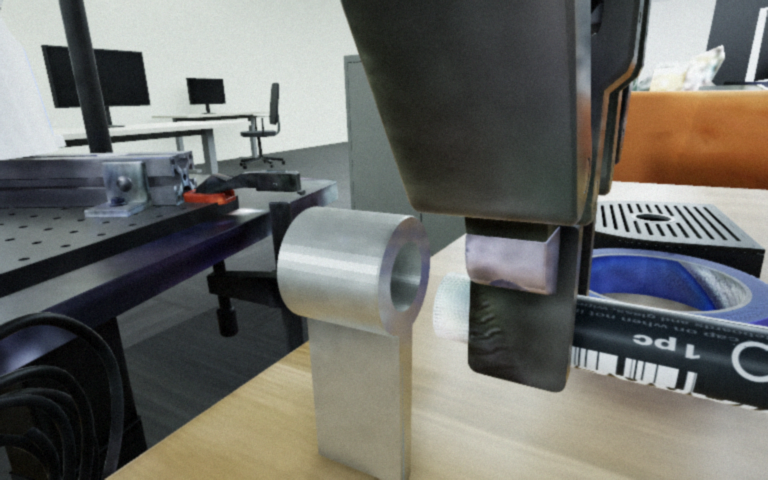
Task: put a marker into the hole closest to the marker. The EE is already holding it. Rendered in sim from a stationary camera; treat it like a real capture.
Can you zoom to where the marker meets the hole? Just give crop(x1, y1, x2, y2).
crop(280, 30, 730, 480)
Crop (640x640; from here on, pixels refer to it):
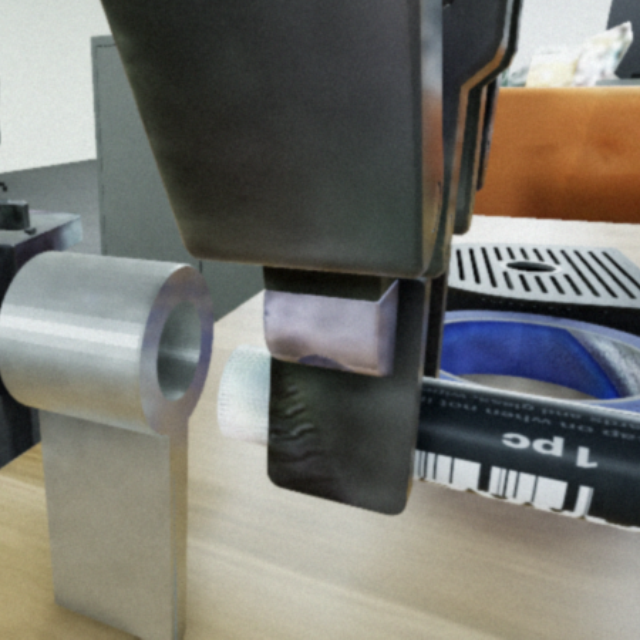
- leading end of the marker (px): (235, 390)
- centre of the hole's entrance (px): (180, 350)
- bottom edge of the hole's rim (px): (171, 401)
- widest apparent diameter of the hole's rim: 102 px
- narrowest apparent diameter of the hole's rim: 42 px
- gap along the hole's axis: 11.3 mm
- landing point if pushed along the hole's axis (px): (182, 380)
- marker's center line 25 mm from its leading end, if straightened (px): (370, 415)
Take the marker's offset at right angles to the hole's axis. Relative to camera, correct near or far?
Near
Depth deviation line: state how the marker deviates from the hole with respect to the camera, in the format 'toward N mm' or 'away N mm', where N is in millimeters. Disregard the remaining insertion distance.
away 3.3 mm
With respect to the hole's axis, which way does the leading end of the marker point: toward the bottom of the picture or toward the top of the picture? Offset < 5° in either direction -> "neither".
neither
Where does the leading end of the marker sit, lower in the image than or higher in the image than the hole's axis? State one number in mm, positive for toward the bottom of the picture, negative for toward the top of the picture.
+5.7
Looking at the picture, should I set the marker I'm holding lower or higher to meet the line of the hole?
higher
